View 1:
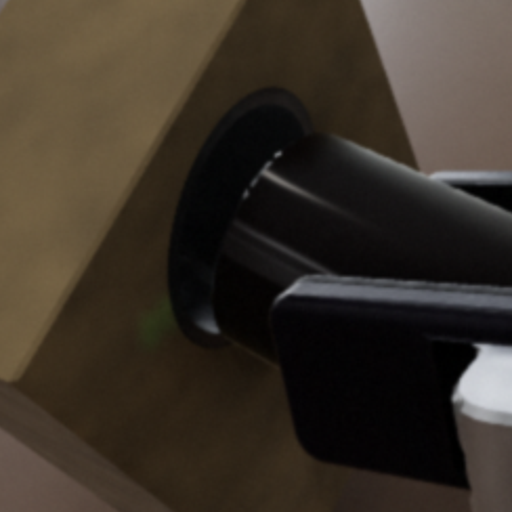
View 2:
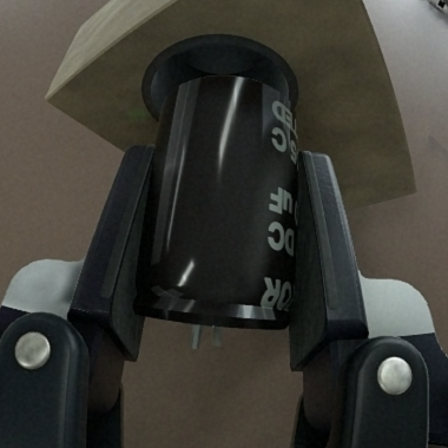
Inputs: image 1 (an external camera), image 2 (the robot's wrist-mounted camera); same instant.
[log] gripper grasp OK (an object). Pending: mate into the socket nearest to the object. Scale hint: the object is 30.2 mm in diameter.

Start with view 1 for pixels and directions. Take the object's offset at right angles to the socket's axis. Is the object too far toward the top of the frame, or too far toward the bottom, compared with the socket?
Too far toward the bottom

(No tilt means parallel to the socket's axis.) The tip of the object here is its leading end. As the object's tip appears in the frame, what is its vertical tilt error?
Tip tilted up

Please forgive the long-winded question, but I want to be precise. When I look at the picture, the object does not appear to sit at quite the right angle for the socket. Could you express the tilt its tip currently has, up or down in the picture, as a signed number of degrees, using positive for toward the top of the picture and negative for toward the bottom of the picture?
+8°

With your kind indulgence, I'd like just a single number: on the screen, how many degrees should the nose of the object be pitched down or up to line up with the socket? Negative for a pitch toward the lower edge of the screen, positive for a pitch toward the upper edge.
-8°

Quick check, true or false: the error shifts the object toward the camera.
False
